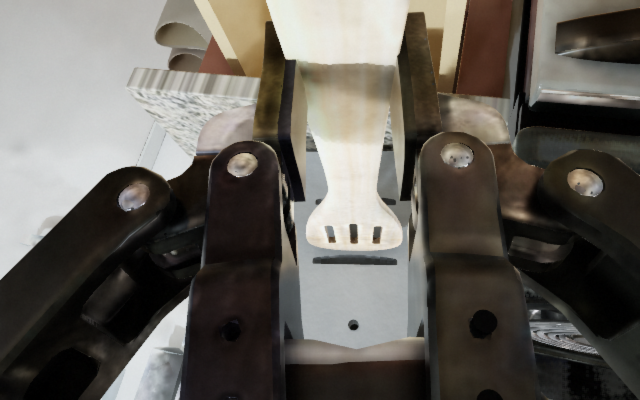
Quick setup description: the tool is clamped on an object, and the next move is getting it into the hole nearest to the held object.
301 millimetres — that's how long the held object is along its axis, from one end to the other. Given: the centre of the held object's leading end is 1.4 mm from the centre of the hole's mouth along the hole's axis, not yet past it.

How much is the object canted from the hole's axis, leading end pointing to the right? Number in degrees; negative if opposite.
-1

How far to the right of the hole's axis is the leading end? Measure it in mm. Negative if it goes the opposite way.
0

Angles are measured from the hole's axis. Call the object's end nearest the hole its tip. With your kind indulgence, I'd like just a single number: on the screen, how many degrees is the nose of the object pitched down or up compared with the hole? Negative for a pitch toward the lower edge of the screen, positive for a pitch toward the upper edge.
+5°

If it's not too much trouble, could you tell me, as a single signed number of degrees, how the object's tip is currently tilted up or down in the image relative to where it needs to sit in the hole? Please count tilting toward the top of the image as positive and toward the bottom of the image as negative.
+5°

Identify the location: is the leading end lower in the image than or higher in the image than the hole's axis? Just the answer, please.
Higher

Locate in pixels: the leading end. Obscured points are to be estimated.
[354, 248]

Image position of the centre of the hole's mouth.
[354, 259]

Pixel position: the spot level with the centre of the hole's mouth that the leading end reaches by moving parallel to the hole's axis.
[354, 248]
